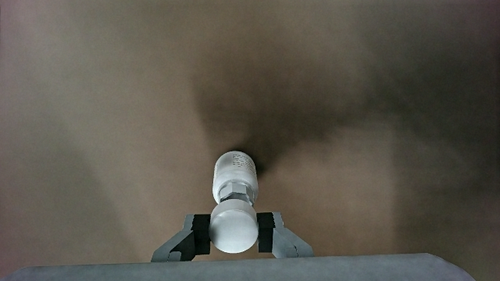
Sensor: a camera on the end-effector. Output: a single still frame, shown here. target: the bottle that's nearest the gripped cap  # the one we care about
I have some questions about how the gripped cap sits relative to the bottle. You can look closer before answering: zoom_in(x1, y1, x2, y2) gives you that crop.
zoom_in(200, 160, 300, 260)
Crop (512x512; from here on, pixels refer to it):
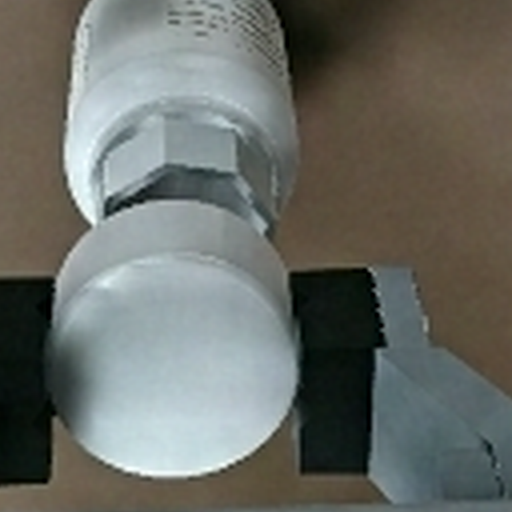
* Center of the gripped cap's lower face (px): (173, 305)
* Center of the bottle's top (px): (185, 240)
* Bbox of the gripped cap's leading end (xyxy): [53, 198, 291, 408]
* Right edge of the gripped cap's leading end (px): (292, 301)
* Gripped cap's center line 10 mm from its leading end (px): (173, 352)
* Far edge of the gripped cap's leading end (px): (175, 408)
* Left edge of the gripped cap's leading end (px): (53, 309)
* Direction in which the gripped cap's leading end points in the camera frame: [-0.05, -0.29, 0.96]
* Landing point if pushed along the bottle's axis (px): (172, 253)
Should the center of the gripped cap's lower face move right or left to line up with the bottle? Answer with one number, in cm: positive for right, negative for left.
+0.2
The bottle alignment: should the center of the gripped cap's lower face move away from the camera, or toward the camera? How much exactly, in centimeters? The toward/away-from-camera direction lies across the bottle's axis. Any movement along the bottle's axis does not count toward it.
0.2 cm toward
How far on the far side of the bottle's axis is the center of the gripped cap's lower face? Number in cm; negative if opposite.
+0.2
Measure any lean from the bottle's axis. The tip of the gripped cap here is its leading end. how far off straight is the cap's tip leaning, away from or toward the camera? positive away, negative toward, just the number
+7°
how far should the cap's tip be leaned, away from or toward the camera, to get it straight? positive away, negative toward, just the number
-7°
